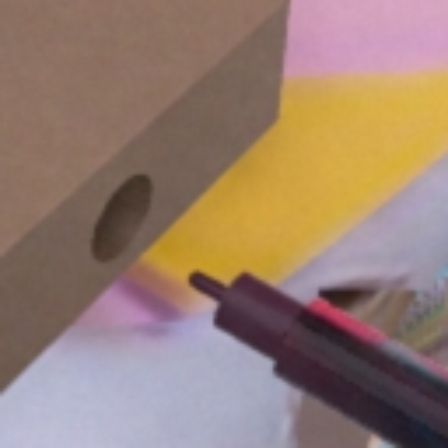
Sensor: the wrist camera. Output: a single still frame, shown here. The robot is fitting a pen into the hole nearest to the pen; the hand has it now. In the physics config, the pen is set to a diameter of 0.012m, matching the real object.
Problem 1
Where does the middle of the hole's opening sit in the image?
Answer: (122, 218)
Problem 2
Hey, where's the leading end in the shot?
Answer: (189, 275)
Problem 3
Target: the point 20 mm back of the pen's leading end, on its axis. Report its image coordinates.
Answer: (311, 345)
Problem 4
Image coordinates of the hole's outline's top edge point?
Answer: (147, 175)
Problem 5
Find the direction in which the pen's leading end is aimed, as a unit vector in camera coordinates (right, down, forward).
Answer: [-0.83, -0.43, 0.36]
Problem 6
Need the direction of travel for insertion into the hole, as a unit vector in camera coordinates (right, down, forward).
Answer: [-0.83, -0.42, 0.37]
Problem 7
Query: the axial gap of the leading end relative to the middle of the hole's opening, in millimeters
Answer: 10.5
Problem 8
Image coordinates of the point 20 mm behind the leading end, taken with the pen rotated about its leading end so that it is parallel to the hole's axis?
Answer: (311, 343)
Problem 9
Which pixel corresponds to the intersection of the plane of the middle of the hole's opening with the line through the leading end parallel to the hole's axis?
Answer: (129, 241)
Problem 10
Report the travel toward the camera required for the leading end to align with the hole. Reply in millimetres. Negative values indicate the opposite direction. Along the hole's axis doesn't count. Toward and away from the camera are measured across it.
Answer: 5.8
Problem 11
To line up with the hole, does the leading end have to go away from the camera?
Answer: no
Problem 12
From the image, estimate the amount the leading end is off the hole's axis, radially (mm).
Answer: 6.3
